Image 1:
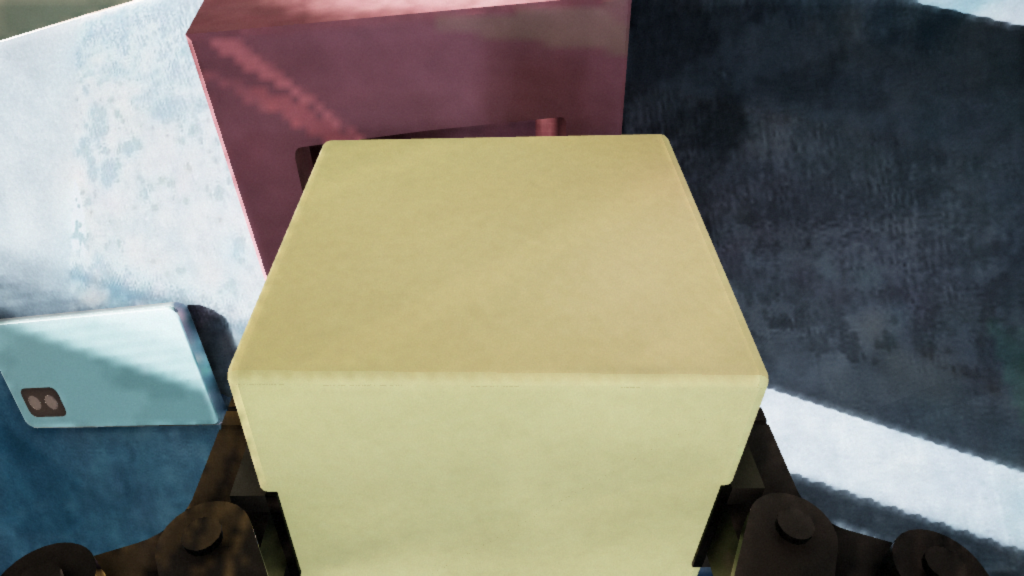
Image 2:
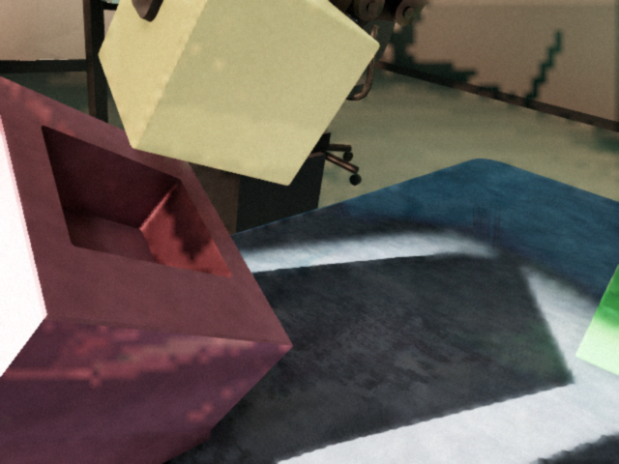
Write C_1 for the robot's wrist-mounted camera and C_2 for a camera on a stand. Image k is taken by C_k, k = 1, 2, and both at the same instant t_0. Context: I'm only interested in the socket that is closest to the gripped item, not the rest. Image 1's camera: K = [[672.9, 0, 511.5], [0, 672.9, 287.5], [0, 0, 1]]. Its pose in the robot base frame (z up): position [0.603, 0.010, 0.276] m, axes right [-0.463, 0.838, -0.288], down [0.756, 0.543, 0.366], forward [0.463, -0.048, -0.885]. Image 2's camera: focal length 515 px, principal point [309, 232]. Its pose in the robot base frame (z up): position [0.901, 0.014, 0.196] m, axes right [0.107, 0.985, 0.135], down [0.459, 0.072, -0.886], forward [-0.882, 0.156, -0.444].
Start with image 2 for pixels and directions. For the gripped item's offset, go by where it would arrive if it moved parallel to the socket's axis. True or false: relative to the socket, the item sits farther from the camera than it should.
True

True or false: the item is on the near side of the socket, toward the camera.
False

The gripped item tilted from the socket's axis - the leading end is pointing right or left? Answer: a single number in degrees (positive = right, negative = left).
8

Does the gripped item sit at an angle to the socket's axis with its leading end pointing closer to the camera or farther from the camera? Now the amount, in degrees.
6° farther

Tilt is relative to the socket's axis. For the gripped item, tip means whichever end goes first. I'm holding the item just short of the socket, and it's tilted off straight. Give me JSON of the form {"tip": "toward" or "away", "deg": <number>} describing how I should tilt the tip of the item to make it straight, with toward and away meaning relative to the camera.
{"tip": "toward", "deg": 6}

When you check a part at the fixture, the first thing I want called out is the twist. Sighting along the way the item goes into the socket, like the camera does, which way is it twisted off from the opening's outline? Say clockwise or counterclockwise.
clockwise
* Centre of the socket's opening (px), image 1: [442, 247]
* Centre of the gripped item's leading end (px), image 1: [492, 273]
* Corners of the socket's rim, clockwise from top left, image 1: [284, 147], [566, 114], [562, 321], [339, 358]
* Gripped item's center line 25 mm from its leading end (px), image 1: [494, 344]
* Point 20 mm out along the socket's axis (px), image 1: [451, 287]
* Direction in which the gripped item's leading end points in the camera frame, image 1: [-0.04, -0.62, 0.79]
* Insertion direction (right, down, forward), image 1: [-0.21, -0.60, 0.77]
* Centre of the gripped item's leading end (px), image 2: [192, 122]
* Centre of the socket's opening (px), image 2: [138, 204]
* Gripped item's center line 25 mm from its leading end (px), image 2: [219, 72]
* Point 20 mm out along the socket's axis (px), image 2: [164, 168]
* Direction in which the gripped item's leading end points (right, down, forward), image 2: [-0.53, 0.74, 0.41]
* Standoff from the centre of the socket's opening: 37.7 mm
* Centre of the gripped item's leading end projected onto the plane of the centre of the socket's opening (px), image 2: [144, 187]
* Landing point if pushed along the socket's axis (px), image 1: [467, 196]
